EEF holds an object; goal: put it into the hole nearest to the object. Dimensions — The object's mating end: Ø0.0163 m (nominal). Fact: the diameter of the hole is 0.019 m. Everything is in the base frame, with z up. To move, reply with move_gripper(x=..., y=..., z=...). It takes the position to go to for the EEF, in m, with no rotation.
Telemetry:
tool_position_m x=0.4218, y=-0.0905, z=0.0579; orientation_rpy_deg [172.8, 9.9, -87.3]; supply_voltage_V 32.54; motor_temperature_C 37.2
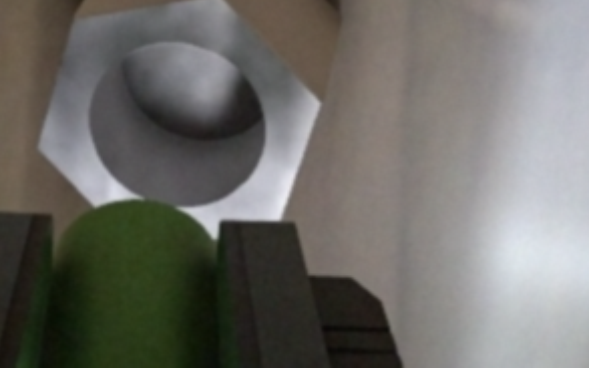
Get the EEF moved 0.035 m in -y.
move_gripper(x=0.4218, y=-0.1255, z=0.0579)
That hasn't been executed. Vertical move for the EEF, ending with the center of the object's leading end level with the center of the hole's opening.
move_gripper(x=0.4218, y=-0.0905, z=0.0370)
